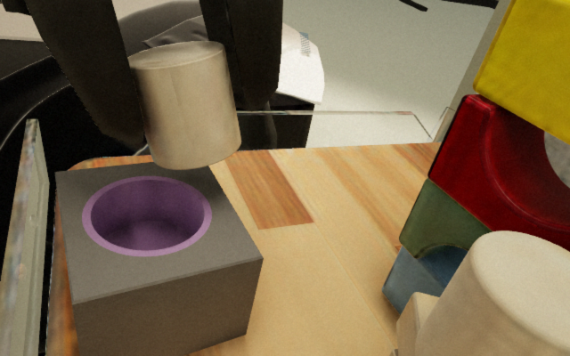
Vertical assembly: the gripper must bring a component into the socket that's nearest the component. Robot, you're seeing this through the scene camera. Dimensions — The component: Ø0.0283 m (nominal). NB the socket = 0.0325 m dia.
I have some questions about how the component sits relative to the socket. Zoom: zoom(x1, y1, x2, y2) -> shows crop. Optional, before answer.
zoom(20, 0, 360, 340)
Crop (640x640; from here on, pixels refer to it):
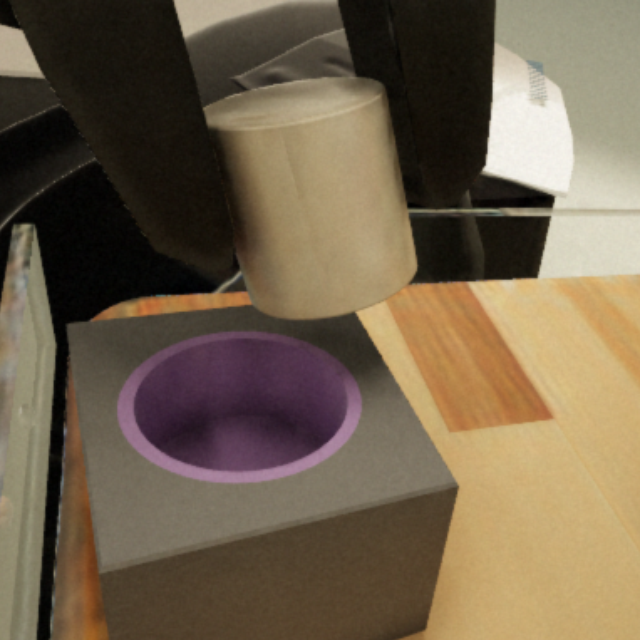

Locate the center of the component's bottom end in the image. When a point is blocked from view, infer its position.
[335, 279]

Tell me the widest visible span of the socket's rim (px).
214 px

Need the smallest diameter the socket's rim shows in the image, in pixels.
133 px

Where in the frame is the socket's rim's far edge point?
[252, 338]

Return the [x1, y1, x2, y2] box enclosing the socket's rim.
[133, 338, 348, 471]

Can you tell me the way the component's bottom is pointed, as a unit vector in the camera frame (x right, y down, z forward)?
[0.11, 0.86, 0.50]

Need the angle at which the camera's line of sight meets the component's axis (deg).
66°

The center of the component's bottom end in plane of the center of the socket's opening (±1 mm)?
no

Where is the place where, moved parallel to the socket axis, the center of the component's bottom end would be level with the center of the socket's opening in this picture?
[329, 347]

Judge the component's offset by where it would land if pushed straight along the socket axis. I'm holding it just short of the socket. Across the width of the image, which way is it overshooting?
To the right.

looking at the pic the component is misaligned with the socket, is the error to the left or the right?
to the right

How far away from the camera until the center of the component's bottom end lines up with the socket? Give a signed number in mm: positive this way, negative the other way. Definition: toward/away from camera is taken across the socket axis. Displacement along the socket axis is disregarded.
-15

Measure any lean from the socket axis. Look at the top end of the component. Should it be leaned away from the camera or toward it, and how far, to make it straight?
Toward the camera, 8 degrees

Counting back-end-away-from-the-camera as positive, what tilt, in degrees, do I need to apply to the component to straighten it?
-8 degrees
